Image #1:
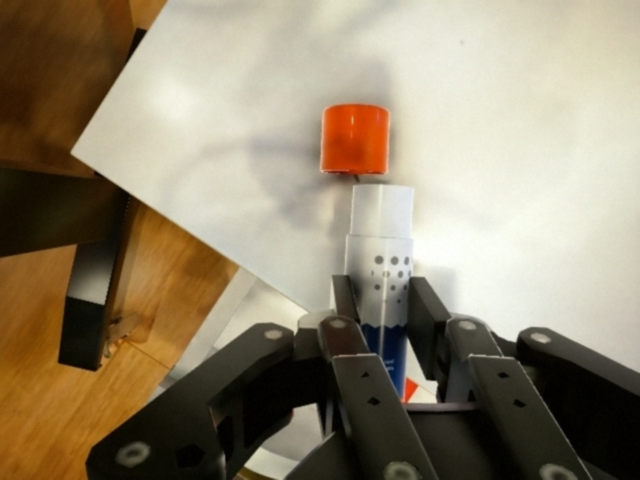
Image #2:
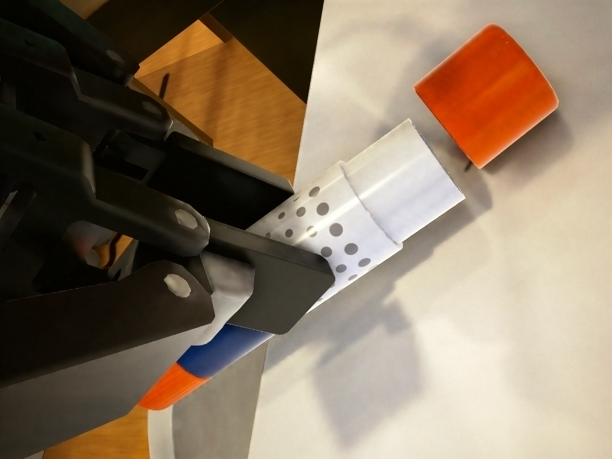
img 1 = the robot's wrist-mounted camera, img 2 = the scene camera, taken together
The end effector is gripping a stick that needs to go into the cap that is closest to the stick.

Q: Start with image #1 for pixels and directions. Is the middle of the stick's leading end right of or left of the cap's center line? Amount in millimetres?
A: 12.0 mm right
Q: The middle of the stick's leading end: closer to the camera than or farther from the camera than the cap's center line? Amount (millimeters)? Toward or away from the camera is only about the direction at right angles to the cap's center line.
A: 4.2 mm closer
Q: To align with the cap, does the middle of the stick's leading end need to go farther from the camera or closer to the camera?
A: farther
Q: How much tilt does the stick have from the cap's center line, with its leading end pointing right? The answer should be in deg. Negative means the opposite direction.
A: 1
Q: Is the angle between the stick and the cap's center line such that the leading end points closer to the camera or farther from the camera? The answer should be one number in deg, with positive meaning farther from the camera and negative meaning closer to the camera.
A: 4
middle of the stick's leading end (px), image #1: (383, 187)
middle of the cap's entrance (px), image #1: (353, 172)
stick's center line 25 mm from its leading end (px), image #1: (379, 251)
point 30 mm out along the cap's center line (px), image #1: (350, 246)
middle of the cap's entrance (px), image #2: (445, 127)
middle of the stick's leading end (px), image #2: (436, 158)
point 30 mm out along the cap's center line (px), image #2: (355, 200)
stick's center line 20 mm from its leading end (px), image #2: (369, 205)
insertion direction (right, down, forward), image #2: [0.75, -0.61, -0.27]
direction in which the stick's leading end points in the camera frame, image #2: [0.79, -0.56, -0.24]
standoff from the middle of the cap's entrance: 5.7 mm
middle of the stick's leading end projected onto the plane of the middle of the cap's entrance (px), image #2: (456, 142)
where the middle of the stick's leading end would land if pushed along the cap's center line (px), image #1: (383, 172)
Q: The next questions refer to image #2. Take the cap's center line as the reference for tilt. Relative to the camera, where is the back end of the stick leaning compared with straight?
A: Toward the camera
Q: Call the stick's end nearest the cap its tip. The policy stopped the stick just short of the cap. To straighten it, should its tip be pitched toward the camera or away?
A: Its tip should be pitched toward the camera.
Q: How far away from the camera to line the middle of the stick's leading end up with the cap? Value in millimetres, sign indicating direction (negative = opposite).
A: 11.9
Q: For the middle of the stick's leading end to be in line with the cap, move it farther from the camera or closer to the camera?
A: farther
